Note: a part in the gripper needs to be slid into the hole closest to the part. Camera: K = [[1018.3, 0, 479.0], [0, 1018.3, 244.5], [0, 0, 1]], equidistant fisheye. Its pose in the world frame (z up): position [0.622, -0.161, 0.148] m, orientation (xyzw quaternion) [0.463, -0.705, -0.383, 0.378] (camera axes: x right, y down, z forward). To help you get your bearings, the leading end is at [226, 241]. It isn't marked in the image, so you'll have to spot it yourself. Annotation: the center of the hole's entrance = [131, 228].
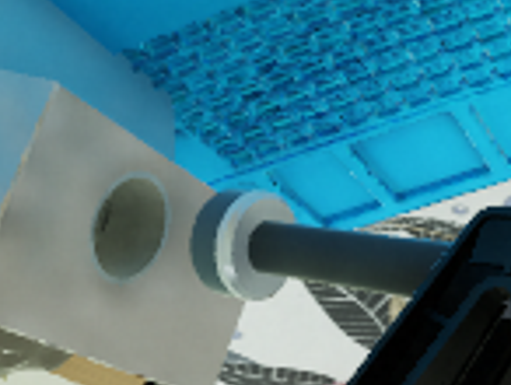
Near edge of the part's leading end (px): [188, 230]
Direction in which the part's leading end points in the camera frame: [-0.85, -0.10, 0.51]
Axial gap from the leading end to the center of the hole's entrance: 24 mm
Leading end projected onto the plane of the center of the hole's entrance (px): [120, 208]
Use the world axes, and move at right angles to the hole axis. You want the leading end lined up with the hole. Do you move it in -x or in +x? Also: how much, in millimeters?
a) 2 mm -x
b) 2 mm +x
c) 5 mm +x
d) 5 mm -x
d
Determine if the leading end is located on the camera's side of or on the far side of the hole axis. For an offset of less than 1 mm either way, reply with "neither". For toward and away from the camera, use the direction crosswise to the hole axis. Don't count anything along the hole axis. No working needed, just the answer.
Camera's side
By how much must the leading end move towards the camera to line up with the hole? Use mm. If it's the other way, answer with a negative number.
-4
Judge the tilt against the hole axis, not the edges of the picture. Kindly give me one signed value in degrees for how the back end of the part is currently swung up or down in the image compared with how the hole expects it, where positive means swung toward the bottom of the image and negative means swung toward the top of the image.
-6°
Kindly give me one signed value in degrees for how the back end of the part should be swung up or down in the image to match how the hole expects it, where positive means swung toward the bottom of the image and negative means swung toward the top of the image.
+6°
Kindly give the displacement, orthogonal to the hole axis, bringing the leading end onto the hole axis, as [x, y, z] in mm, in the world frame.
[-4.6, 1.0, 1.6]
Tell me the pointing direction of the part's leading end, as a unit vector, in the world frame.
[-0.18, 0.87, -0.46]
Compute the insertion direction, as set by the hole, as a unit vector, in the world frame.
[0.00, 0.85, -0.53]
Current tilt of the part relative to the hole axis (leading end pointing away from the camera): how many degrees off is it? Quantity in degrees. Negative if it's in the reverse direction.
9
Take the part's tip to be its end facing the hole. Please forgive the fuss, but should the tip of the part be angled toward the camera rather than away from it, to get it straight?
Yes
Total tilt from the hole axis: 11 degrees
